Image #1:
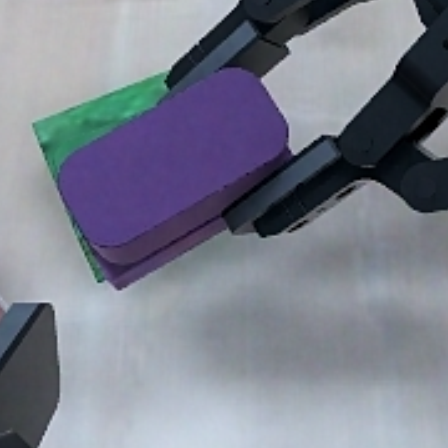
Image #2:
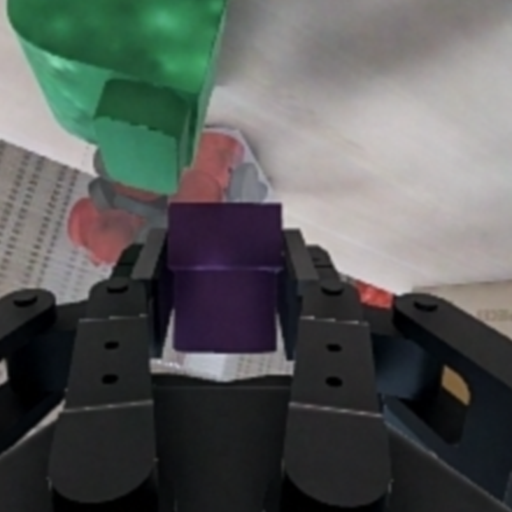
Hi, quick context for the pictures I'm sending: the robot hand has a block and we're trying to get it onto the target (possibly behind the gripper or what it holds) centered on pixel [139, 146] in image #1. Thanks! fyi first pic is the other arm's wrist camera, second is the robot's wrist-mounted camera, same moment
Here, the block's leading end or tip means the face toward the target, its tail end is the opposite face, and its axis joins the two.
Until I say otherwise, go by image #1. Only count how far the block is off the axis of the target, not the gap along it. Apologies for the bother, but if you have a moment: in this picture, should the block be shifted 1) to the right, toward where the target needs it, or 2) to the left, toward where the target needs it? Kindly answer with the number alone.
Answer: 2
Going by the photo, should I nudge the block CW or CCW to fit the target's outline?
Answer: Nudge it 5.1° CW.
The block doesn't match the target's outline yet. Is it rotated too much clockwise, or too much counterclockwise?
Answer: It's rotated too much counterclockwise.
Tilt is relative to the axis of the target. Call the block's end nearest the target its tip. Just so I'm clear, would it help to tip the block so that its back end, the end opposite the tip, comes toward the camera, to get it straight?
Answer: No
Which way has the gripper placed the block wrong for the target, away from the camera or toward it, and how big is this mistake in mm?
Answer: Toward the camera, 31.3 mm.
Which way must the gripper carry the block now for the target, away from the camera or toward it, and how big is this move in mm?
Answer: Away from the camera, 31.3 mm.
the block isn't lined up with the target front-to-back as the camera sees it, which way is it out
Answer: forward, toward the camera
